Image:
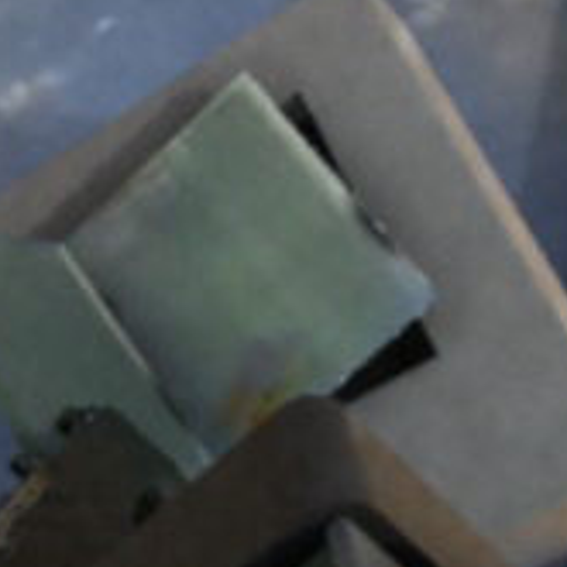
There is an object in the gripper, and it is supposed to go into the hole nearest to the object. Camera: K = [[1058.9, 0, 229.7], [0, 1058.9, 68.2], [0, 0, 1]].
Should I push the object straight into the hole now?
Not yet. Swing the object's tail end 2° toward the top of the picture and 4° away from the viewer, pivoting on its leading end. Roll it 12° clockwise, as seen from its tail end. Shift the object 1.4 mm toward the bottom of the picture. Then slide it straight in.
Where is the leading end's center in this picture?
(236, 273)
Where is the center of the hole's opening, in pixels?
(245, 285)
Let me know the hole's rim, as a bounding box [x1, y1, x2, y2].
[85, 91, 438, 490]
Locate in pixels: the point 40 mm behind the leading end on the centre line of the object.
(118, 259)
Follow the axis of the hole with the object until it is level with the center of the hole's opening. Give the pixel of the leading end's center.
(247, 276)
